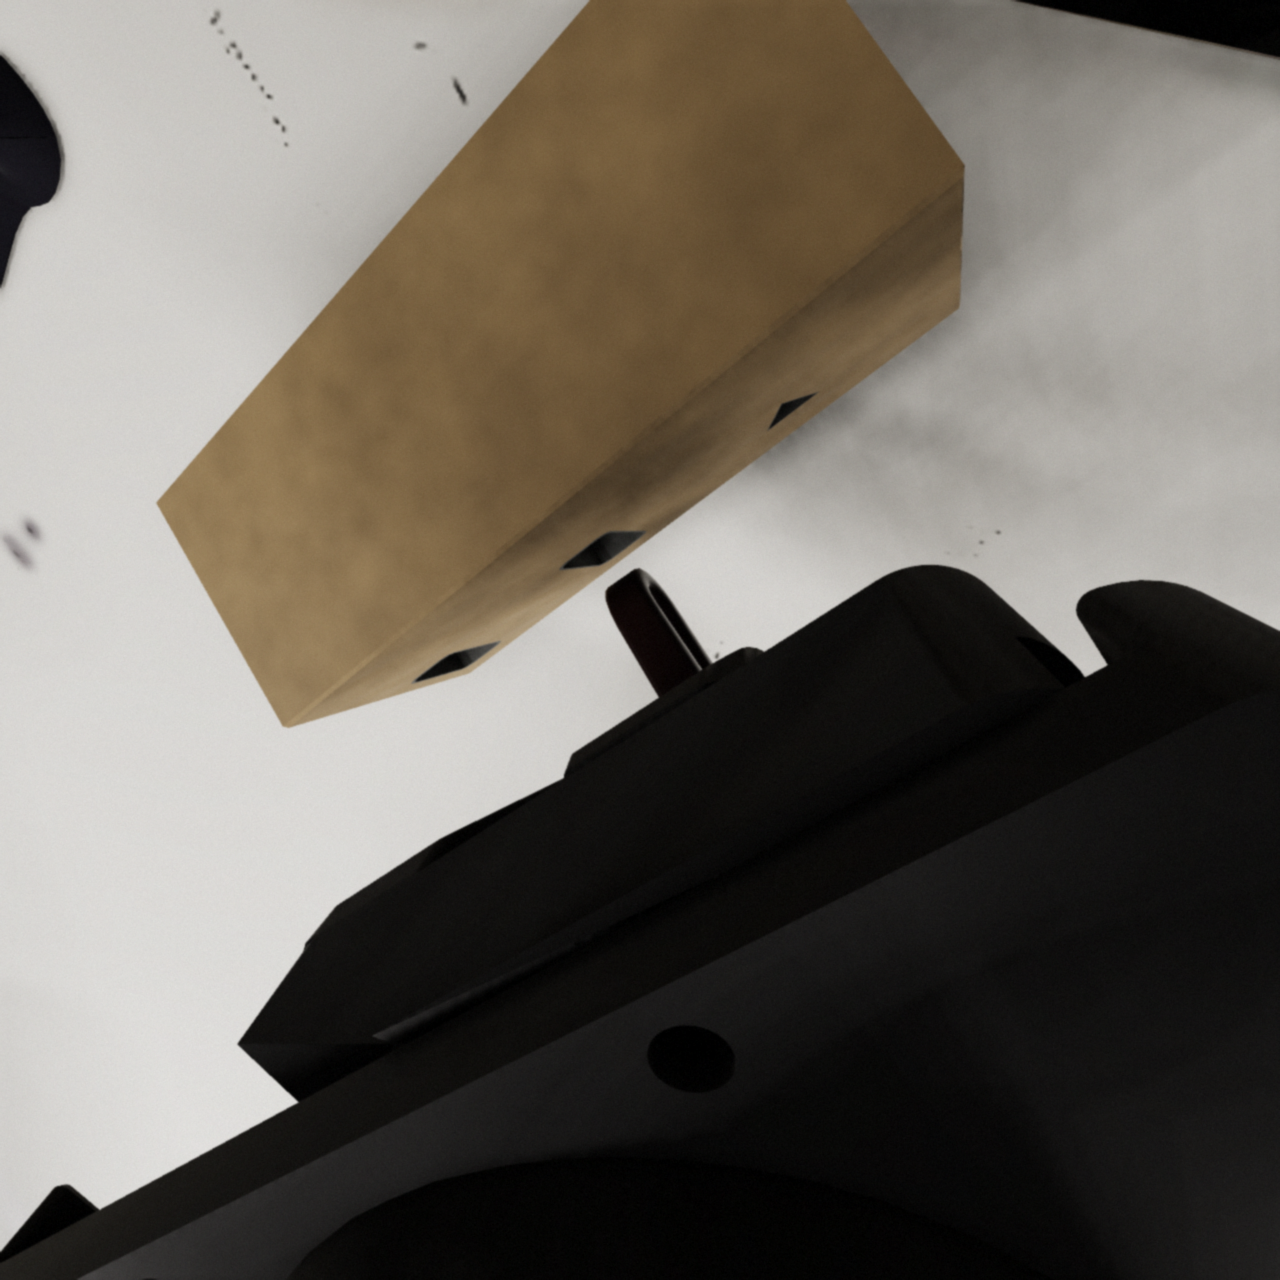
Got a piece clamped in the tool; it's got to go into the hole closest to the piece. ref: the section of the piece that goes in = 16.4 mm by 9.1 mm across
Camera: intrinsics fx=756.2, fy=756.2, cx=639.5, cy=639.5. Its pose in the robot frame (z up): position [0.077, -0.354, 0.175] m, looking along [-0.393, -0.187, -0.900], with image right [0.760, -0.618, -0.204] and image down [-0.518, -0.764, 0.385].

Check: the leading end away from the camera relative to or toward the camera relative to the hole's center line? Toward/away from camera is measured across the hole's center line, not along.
Toward

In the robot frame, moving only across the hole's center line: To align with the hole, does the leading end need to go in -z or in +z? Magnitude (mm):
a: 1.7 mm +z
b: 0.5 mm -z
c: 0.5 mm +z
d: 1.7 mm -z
d

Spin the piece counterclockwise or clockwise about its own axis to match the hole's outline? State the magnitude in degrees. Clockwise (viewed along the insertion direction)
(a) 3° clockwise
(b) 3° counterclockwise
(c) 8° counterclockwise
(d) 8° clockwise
c

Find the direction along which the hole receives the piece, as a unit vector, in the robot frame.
[0.00, 0.95, -0.30]

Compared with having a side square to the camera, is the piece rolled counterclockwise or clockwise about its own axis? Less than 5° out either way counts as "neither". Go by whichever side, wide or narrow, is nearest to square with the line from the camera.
Counterclockwise

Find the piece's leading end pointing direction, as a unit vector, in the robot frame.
[0.00, 0.95, -0.32]
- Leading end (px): [622, 577]
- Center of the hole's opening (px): [604, 549]
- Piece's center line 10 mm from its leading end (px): [651, 622]
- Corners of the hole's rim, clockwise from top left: [559, 569], [606, 532], [646, 532], [603, 564]
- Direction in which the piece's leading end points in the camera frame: [-0.52, -0.84, 0.11]
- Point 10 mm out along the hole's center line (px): [632, 594]

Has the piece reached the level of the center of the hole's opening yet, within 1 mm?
No
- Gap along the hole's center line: 6.5 mm
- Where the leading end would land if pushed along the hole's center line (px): [604, 547]
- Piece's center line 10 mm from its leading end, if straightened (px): [651, 622]
